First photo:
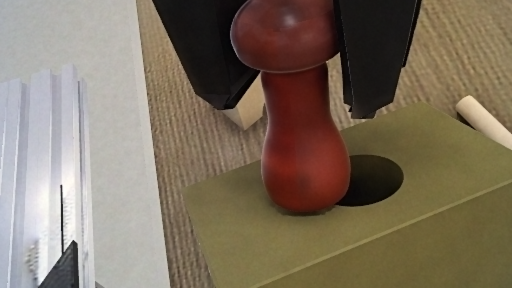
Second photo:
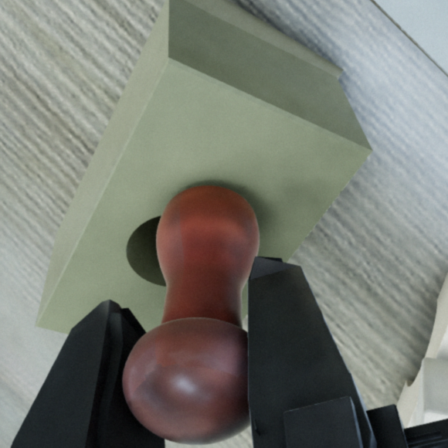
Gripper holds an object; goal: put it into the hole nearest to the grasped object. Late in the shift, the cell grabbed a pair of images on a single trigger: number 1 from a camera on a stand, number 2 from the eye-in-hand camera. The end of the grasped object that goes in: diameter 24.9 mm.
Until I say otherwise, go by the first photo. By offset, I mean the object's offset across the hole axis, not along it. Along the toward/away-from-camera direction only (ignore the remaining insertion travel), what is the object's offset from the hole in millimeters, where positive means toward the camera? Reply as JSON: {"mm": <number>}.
{"mm": 3.0}

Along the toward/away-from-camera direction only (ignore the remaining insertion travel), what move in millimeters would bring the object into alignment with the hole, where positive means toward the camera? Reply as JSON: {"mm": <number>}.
{"mm": -3.0}

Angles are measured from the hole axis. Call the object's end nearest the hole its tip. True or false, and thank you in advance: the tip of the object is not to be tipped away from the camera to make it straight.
True

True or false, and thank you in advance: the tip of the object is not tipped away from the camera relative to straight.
False

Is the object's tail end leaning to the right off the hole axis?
yes

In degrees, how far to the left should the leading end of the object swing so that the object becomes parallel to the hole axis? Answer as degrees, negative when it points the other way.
-3.9

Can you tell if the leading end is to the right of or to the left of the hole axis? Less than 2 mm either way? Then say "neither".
left

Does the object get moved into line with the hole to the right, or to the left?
right
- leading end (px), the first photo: (307, 185)
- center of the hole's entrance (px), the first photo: (357, 178)
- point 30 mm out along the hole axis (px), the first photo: (343, 85)
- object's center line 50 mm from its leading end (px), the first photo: (287, 18)
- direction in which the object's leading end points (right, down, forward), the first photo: [0.15, 0.83, 0.54]
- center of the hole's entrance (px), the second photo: (176, 252)
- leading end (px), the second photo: (209, 222)
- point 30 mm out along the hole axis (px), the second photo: (177, 342)
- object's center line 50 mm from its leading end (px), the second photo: (196, 394)
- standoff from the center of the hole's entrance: 2.3 mm
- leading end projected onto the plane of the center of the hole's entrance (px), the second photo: (209, 216)
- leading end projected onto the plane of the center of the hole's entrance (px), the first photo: (308, 192)
